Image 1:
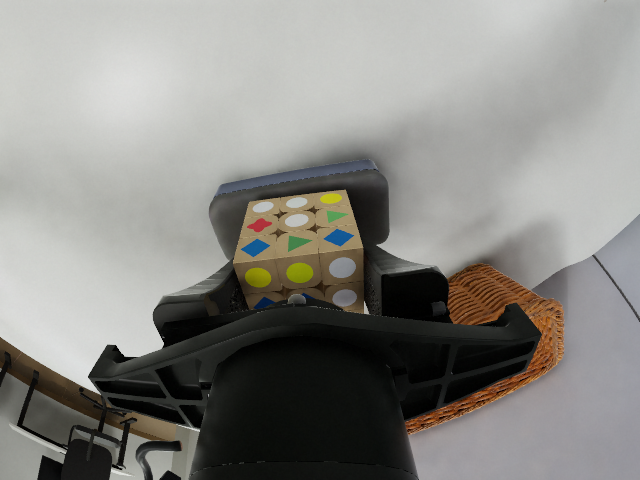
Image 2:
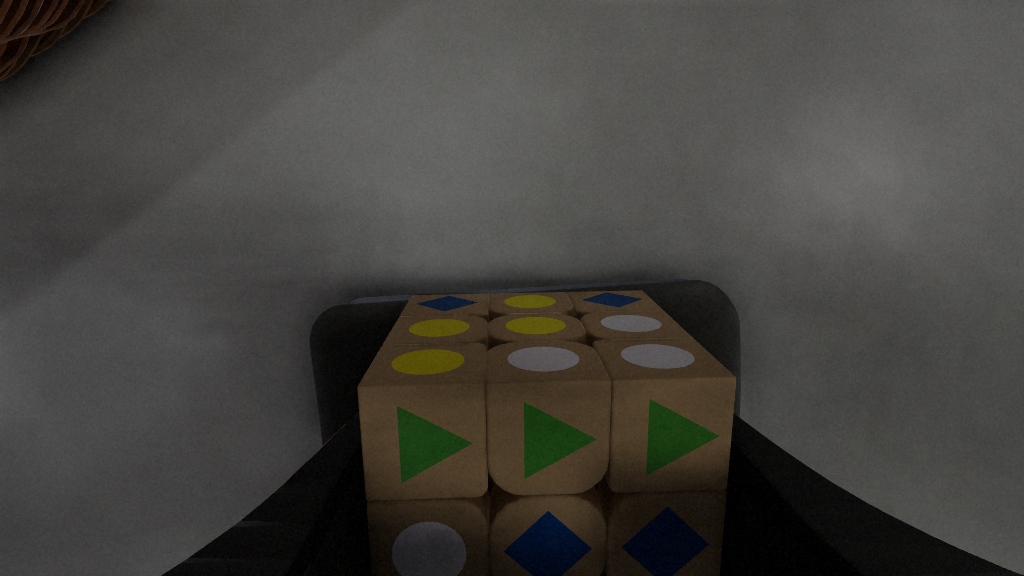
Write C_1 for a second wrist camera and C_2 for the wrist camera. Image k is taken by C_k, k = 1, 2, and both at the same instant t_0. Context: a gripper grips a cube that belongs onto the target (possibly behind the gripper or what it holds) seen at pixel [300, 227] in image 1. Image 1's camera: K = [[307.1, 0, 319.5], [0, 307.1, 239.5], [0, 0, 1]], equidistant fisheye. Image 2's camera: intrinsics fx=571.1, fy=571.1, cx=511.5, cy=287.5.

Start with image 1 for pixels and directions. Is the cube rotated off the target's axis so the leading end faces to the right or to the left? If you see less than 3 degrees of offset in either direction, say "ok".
ok
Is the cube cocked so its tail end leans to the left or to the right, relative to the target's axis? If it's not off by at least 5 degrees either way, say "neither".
neither
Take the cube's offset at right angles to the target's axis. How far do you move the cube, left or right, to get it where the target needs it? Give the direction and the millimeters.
1.3 mm left
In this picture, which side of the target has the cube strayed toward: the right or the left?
It has strayed toward the right.
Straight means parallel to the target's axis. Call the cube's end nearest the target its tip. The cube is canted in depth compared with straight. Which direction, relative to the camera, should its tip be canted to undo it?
Toward the camera
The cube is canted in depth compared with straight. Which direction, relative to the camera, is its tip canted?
Away from the camera
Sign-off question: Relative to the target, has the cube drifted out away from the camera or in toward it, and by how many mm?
Out away from the camera, 2.1 mm
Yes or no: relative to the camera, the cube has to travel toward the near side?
Yes
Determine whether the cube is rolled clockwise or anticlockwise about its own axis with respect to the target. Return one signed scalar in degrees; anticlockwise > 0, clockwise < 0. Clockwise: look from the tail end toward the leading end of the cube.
-3
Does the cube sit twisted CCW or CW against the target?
It sits twisted 3° CW.
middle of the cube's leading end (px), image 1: (303, 235)
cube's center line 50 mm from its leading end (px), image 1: (304, 293)
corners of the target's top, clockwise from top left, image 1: (204, 209), (386, 177), (388, 243), (231, 268)
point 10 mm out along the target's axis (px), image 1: (301, 237)
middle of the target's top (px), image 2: (531, 401)
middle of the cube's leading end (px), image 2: (528, 400)
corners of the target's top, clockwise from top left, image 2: (309, 320), (738, 290), (740, 476), (332, 507)
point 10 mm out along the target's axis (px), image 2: (533, 415)
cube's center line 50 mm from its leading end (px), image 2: (546, 526)
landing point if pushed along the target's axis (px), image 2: (527, 392)
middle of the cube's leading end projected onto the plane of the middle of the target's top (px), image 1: (303, 230)
